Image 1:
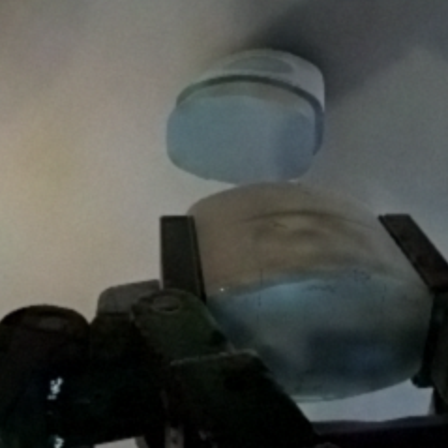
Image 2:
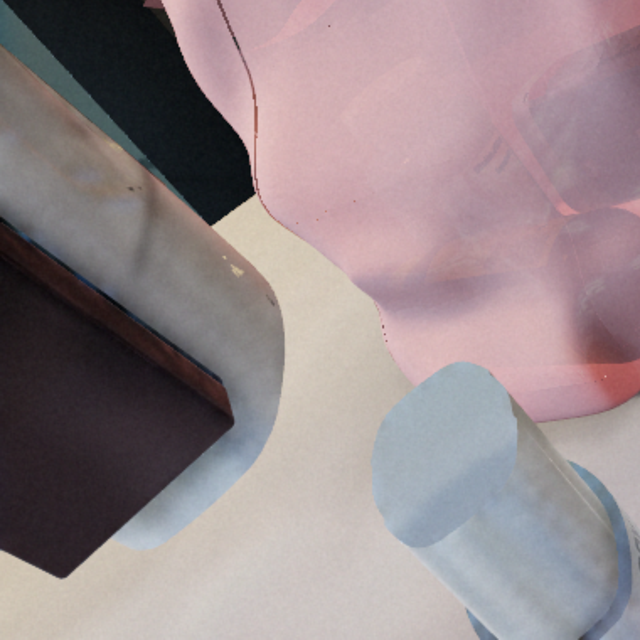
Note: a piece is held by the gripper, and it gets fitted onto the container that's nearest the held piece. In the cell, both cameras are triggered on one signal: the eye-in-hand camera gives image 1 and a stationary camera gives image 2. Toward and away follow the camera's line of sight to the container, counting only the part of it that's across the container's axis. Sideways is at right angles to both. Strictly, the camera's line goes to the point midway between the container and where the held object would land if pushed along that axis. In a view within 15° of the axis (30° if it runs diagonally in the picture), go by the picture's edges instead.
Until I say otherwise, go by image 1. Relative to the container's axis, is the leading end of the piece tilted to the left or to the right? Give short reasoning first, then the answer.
Leading end at [280, 241]
30 mm back along its center line: [302, 302]
If it were straight, that would be at [270, 293]
The difference has a component of 34.0 px to the right
At about 5.11 px/mm, that's 34.0 / 5.11 = 6.7 mm
Its tail end leans asin(6.7 / 30) = 13° that way, so its leading end points to the left
Answer: Left

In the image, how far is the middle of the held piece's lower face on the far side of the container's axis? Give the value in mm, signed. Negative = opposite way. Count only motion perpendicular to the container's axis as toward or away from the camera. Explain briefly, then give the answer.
Image 1: leading end at [280, 241], container at [239, 141]
Image 2: leading end at [184, 382], container at [439, 443]
Let g be the gap along the axis, d the offset away from image 1's camera, and s the offset to the right in image 1
s ≈ 17.3 mm
In image 1 it looks 15.9 mm out along the axis: 0.24 g + 0.96 d - 0.17 s = 15.9
In image 2 it looks 25.8 mm out along the axis: 0.88 g + 0.2 d - 0.44 s = 25.8
Solving: g = 35.5 mm, d = 10.7 mm
Answer: 10.7
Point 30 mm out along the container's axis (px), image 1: [225, 169]
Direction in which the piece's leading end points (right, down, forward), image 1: [0.03, -0.36, 0.93]
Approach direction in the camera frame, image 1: [0.25, -0.30, 0.92]
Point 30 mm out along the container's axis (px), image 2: [306, 297]
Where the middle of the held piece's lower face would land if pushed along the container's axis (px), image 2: [372, 564]
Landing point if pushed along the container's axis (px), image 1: [288, 197]
